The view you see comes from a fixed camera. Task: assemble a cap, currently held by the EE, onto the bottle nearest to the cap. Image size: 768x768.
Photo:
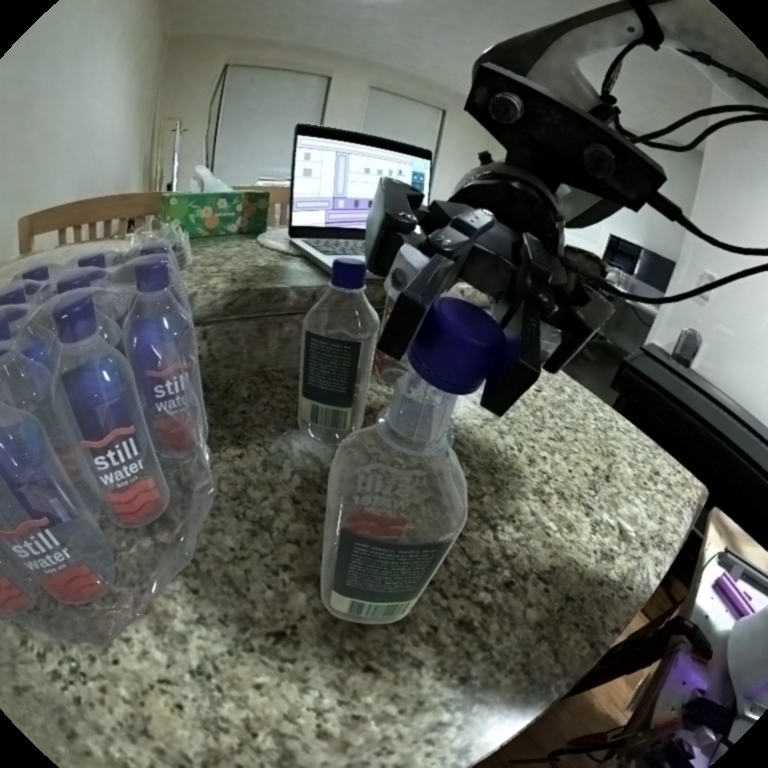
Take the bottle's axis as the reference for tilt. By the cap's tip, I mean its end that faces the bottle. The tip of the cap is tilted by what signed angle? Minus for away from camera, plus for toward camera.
-8°

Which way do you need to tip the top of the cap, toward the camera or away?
away

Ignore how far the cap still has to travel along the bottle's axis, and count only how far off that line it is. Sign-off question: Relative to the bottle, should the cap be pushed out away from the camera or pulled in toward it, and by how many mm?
Out away from the camera, 1.9 mm

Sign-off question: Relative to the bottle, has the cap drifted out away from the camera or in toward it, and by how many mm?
In toward the camera, 1.9 mm

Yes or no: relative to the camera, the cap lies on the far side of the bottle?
No

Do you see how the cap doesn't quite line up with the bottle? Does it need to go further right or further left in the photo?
It needs to go further left.

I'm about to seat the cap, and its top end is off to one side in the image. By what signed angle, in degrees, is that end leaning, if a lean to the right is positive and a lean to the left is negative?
12°

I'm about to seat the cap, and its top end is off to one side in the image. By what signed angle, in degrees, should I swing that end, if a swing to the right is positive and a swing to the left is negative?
-12°

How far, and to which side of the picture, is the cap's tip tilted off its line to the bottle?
12° to the left
